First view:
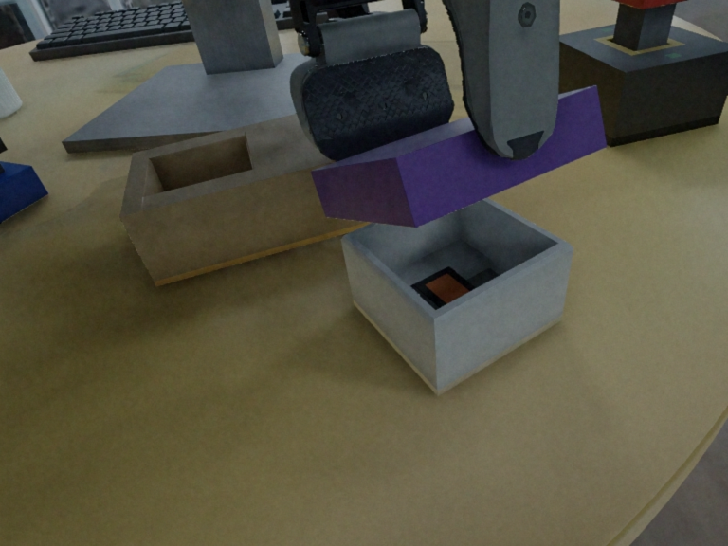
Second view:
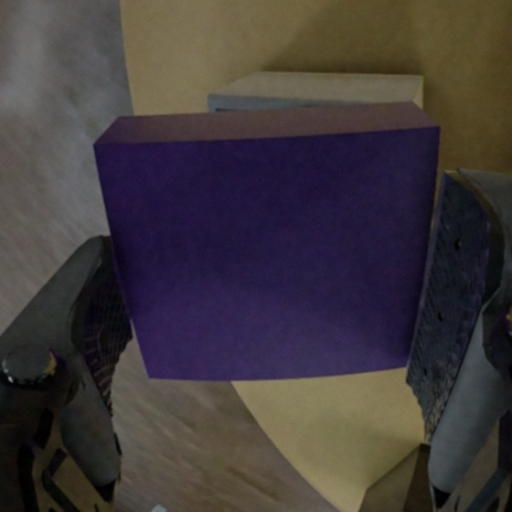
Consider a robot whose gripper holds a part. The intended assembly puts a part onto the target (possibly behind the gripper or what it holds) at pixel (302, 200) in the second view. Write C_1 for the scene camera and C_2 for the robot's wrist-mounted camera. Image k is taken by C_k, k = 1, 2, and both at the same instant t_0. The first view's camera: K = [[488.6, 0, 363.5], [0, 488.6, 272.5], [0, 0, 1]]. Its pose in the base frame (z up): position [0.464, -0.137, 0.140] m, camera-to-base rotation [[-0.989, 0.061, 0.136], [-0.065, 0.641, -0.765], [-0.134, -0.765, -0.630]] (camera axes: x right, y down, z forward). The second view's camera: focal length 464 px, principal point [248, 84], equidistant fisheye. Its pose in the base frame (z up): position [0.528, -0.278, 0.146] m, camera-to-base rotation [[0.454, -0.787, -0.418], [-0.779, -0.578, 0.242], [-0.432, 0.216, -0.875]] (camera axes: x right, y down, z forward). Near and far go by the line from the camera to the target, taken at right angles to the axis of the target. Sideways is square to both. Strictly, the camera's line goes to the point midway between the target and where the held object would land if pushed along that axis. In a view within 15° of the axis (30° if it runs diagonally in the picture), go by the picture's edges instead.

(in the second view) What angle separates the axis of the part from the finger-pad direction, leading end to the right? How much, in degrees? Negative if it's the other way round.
0
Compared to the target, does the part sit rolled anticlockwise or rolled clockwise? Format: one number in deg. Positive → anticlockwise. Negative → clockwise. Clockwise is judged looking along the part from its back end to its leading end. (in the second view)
-1
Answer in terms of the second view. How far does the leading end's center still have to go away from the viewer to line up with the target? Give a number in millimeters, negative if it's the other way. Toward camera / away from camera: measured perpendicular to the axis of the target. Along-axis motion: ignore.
-0.5
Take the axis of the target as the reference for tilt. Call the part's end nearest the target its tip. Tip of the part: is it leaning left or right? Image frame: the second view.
Left.
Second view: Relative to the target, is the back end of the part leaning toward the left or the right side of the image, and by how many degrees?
Toward the right side, 21 degrees
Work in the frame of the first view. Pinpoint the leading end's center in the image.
[449, 186]
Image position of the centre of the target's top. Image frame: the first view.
[449, 239]
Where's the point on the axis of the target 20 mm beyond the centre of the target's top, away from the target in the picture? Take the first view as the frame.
[448, 189]
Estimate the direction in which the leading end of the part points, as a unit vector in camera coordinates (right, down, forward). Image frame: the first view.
[0.30, 0.91, 0.28]
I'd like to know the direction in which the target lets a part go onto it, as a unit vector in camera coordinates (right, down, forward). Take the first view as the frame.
[0.13, 0.76, 0.63]
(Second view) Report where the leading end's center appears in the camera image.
[271, 238]
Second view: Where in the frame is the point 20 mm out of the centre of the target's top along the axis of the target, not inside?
[275, 235]
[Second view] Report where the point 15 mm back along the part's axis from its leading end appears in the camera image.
[273, 276]
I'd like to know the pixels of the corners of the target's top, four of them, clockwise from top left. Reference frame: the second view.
[204, 96], [410, 105], [397, 297], [221, 265]
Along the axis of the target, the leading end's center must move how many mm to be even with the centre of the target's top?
21.2 mm
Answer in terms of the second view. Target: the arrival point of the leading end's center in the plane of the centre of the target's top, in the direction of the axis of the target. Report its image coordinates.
[301, 201]
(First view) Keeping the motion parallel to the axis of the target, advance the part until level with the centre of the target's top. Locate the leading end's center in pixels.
[451, 239]
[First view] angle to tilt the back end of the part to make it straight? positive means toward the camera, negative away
+21°
